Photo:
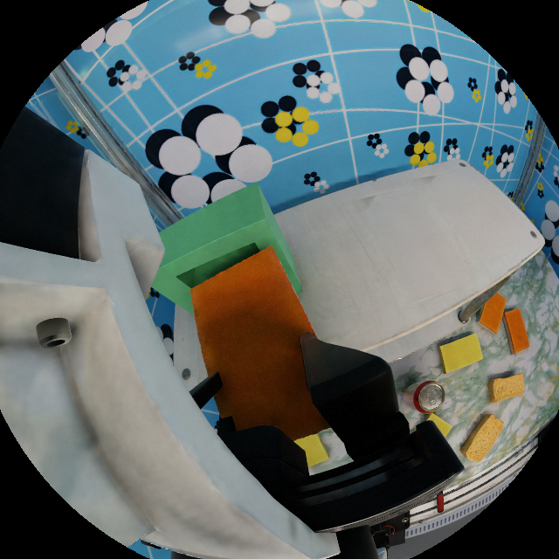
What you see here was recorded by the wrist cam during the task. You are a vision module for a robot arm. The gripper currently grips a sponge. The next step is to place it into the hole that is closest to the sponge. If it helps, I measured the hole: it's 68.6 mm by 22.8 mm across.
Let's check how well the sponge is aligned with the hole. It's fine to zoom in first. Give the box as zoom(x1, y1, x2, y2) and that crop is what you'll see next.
zoom(100, 70, 440, 410)
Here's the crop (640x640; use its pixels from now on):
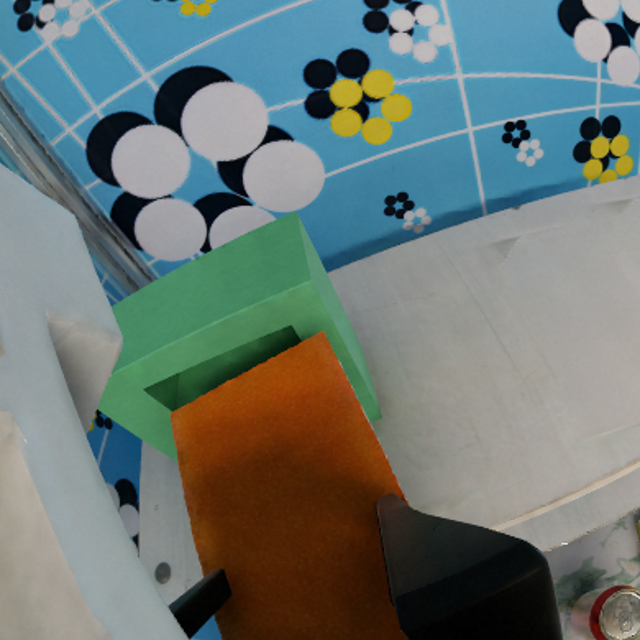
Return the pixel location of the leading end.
(254, 385)
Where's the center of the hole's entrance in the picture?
(225, 375)
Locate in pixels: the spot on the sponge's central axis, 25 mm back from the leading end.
(272, 441)
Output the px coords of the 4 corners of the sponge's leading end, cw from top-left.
(169, 413), (322, 329), (339, 358), (199, 431)
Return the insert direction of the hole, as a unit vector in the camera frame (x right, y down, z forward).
[-0.18, -0.80, 0.58]
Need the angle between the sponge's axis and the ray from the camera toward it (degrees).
55.3
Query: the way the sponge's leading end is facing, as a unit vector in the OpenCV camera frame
[-0.36, -0.80, 0.49]
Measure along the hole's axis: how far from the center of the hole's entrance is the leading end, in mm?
7.2 mm
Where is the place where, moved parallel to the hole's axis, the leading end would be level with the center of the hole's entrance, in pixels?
(253, 371)
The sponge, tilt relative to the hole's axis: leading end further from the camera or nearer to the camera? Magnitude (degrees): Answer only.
2.3° nearer
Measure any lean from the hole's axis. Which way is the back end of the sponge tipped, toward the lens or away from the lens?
Away from the lens
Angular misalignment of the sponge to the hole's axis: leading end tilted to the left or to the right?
left
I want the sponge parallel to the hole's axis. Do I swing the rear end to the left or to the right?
left
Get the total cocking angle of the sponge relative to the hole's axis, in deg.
11.5
